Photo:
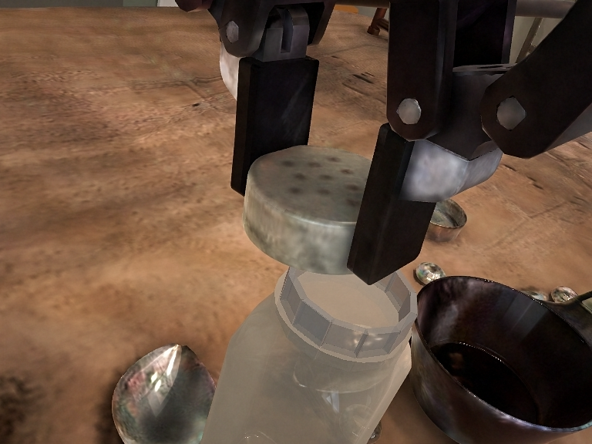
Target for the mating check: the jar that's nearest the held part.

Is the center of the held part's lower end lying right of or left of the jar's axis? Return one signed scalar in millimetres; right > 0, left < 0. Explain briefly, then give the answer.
Lower end at (317,230), jar at (354,283)
Gap along the axis ≈ 5.2 mm
Pushed straight on, it lands at (311,245)
Its miss has a component of 53.7 px left
Scale that way ≈ 3.76 px/mm
Offset = 53.7 / 3.76 = 14.3 mm
So: -14.3
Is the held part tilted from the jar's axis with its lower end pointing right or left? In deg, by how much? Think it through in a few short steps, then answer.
Lower end at (317,230)
10 mm back along its center line: (324,198)
If it were straight, that would be at (328,199)
The difference has a component of 4.5 px left
At about 3.84 px/mm, that's 4.5 / 3.84 = 1.2 mm
Its top leans asin(1.2 / 10) = 7° that way, so its lower end points right
So: Right, 7°
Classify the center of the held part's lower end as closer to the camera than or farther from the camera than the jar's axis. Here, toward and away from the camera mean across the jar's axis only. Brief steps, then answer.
Lower end at (317,230), jar at (354,283)
Gap along the axis ≈ 5.2 mm
Pushed straight on, it lands at (311,245)
Its miss has a component of 19.4 px farther from the camera
Scale that way ≈ 2.19 px/mm
Offset = 19.4 / 2.19 = 8.9 mm
So: Farther
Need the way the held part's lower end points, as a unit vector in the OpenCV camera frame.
[-0.16, 0.83, 0.54]
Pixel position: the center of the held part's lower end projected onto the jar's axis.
(360,268)
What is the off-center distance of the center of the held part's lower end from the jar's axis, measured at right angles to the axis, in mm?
16.8 mm
